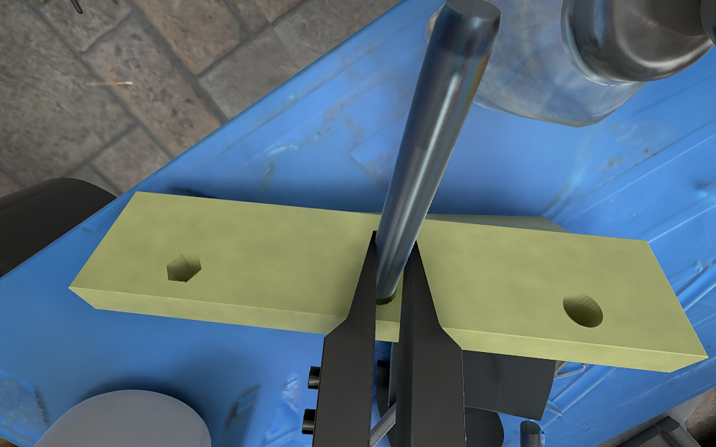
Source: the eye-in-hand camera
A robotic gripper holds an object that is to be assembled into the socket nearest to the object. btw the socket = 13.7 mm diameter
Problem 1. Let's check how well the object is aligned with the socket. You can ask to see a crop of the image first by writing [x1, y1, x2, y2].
[300, 200, 430, 330]
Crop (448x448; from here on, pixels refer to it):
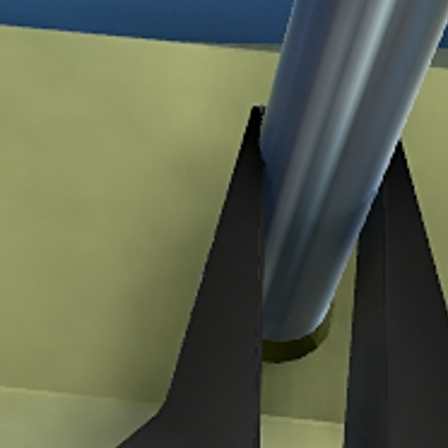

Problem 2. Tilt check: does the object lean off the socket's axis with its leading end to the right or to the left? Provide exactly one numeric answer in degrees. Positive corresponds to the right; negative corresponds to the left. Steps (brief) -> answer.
Leading end at [275, 290]
30 mm back along its center line: [332, 122]
If it were straight, that would be at [303, 119]
The difference has a component of 29.1 px to the right
At about 11.79 px/mm, that's 29.1 / 11.79 = 2.5 mm
Its tail end leans asin(2.5 / 30) = 5° that way, so its leading end points to the left
Answer: -5

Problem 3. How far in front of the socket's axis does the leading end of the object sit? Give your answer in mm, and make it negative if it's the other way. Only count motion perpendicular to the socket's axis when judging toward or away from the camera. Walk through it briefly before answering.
Leading end at [275, 290], socket at [271, 303]
Gap along the axis ≈ 3.8 mm
Pushed straight in, it lands at [272, 308]
Its miss has a component of 4.1 px toward the viewer
Scale that way ≈ 8.29 px/mm
Offset = 4.1 / 8.29 = 0.5 mm
Answer: 0.5

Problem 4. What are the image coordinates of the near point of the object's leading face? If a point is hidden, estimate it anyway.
[267, 340]

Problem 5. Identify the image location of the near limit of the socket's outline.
[261, 362]

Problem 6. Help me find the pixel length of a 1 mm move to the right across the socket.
9.3

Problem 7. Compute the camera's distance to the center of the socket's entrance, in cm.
13.0 cm

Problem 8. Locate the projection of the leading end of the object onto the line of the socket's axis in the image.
[274, 286]

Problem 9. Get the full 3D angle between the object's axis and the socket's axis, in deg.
5
